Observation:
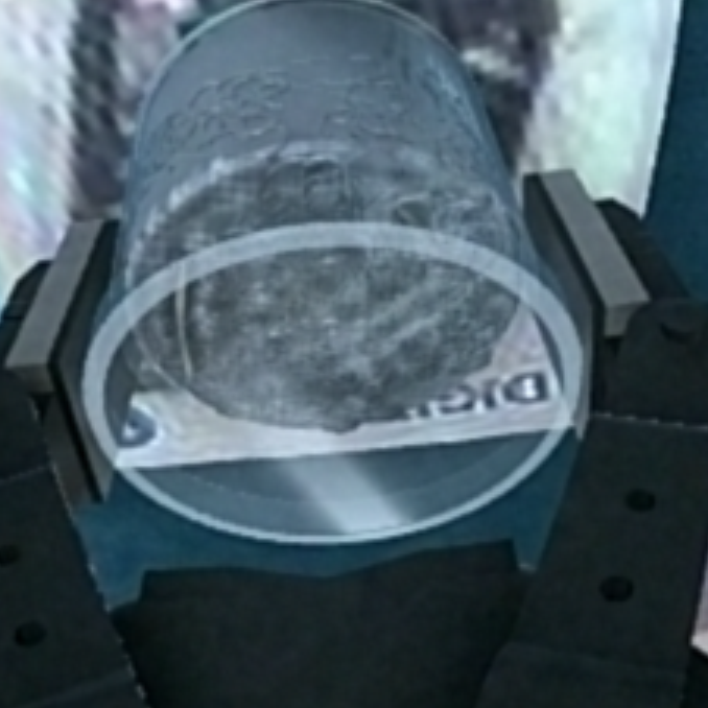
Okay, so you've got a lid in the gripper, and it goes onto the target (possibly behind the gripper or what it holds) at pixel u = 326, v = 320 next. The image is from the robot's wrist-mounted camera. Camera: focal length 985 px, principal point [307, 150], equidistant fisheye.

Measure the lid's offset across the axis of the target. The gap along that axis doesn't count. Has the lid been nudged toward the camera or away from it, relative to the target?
Toward it
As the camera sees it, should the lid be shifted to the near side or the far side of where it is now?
the far side
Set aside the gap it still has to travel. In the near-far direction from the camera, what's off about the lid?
It's too near the camera.
